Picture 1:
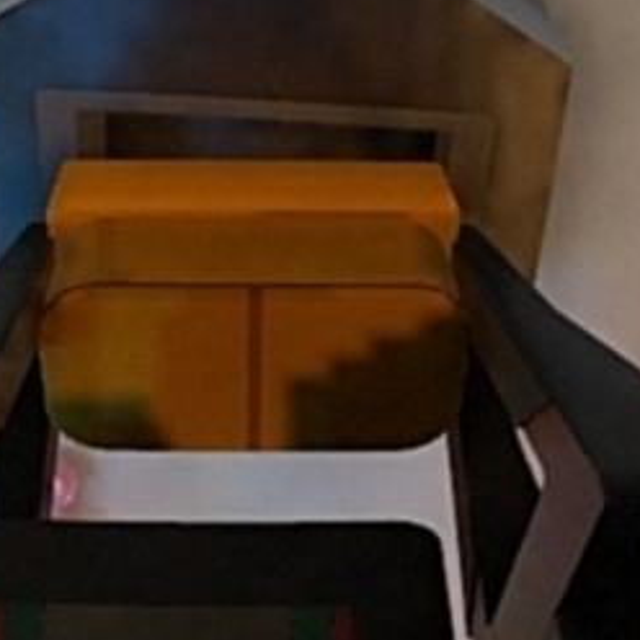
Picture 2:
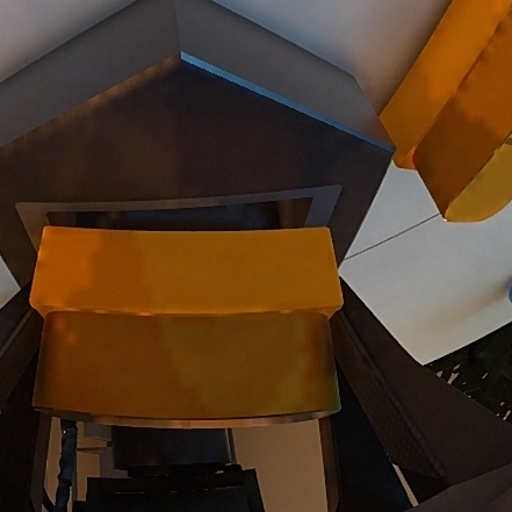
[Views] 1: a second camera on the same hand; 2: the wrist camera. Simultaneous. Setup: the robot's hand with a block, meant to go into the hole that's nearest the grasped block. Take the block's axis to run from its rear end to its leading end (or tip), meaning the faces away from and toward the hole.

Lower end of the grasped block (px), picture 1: (251, 243)
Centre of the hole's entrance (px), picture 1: (259, 202)
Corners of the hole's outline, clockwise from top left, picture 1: (75, 109), (452, 131), (432, 290), (84, 267)
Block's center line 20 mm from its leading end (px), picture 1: (252, 303)
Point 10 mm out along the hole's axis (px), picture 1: (254, 232)
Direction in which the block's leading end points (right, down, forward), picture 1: [-0.01, -0.46, 0.89]
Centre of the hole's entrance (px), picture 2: (181, 244)
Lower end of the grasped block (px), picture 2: (186, 261)
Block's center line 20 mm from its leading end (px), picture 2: (186, 340)
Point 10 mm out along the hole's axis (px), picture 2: (185, 278)
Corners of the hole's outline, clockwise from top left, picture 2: (45, 211), (314, 196), (290, 262), (71, 276)
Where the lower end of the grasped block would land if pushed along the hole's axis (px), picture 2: (184, 236)
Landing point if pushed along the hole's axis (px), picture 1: (255, 221)
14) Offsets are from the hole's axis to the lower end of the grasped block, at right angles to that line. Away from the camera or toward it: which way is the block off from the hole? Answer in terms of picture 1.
away
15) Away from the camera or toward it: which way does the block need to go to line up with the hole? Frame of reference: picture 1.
toward
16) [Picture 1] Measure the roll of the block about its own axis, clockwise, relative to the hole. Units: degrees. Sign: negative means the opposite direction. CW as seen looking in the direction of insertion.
-1
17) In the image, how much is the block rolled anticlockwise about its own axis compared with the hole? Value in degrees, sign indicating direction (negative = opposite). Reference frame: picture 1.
+1
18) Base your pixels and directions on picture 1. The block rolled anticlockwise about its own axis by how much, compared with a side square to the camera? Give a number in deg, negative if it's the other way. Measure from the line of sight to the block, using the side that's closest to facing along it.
-2
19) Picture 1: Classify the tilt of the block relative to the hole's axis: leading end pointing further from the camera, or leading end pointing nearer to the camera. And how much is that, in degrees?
5 deg further
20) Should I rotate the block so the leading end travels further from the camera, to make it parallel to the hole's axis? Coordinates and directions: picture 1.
No
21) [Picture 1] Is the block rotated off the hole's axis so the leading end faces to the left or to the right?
Left
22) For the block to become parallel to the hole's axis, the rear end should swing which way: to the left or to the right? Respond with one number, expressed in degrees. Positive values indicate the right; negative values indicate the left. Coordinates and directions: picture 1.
-5
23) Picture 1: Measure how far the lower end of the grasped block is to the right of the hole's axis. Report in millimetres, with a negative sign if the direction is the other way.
-0.2
